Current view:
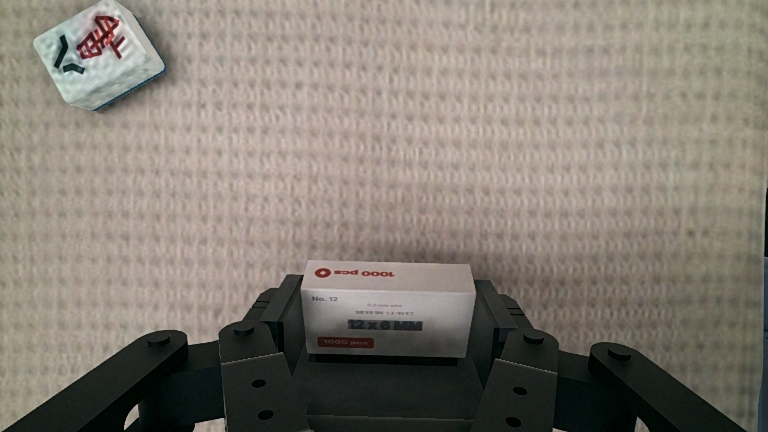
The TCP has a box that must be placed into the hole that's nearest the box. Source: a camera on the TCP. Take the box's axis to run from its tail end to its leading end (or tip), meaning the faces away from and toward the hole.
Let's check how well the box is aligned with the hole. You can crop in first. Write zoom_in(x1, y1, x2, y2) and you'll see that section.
zoom_in(270, 172, 530, 432)
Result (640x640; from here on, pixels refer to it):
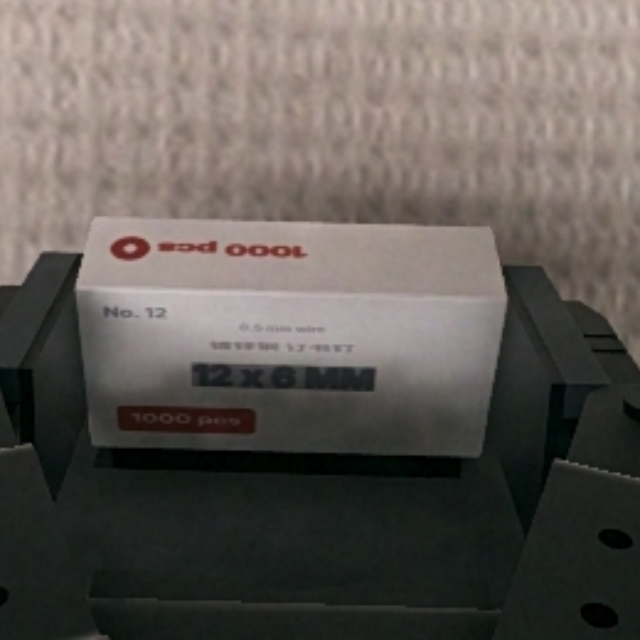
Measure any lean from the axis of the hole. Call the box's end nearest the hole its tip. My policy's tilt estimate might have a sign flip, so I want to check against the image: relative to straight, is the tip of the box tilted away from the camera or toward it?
The tip is tilted away from the camera.
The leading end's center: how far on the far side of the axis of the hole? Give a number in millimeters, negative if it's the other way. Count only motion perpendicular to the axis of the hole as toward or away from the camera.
-3.5
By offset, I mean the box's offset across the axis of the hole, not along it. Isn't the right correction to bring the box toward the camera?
No
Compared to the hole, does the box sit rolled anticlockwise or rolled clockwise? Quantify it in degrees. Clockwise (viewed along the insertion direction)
0°
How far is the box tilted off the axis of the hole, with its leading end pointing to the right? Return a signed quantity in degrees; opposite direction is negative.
0
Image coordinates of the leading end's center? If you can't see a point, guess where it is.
(286, 412)
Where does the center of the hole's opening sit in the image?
(287, 441)
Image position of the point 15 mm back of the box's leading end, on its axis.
(289, 338)
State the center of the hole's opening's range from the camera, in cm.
17.3 cm
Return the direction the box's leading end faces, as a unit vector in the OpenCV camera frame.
[-0.02, 0.85, 0.53]
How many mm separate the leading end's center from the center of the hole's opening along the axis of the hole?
7.2 mm
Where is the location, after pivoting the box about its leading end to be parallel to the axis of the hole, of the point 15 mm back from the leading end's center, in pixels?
(289, 320)
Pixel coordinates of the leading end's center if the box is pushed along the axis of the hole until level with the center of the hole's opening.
(285, 455)
